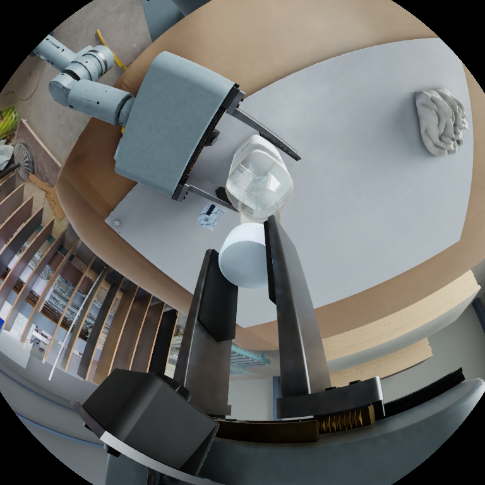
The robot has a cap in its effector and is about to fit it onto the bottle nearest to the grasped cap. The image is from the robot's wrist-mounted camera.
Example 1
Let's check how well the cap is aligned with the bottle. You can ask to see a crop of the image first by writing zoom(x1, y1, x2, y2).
zoom(170, 170, 310, 310)
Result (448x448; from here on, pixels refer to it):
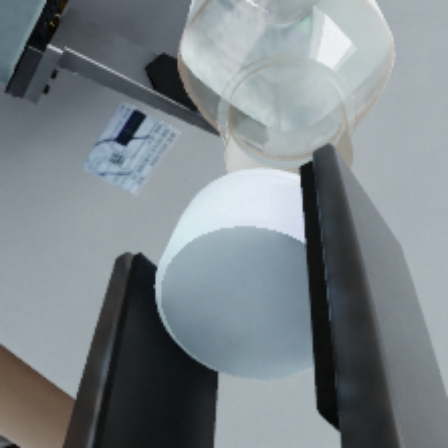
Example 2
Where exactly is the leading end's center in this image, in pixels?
(266, 250)
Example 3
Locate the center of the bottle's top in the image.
(289, 159)
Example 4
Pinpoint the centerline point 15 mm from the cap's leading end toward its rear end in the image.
(256, 291)
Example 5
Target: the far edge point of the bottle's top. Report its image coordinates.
(290, 208)
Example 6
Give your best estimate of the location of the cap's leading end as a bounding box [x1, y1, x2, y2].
[178, 168, 356, 322]
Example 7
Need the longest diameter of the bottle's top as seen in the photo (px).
128
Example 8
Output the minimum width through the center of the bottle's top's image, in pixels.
104
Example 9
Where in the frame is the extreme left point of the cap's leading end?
(179, 247)
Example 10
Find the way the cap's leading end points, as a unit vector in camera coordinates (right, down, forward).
[0.17, -0.49, 0.86]
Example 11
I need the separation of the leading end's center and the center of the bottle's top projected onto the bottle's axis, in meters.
0.037
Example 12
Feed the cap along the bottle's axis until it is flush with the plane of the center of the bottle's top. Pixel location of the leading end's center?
(265, 149)
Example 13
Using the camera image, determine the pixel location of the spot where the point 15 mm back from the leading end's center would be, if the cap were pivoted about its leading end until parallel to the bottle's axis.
(266, 305)
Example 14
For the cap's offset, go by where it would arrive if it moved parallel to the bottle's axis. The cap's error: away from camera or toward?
Toward the camera.
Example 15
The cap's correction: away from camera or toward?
Away from the camera.
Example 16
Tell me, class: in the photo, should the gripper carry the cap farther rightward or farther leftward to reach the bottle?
It should carry it farther rightward.
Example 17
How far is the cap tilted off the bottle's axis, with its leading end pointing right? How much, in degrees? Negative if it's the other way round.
7
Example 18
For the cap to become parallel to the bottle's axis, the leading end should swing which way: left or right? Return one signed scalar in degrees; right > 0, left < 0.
-7
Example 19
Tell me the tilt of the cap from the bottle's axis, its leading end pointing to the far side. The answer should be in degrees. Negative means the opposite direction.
13
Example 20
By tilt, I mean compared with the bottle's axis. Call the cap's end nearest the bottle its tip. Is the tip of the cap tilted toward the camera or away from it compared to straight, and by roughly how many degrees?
Away from the camera, 13°
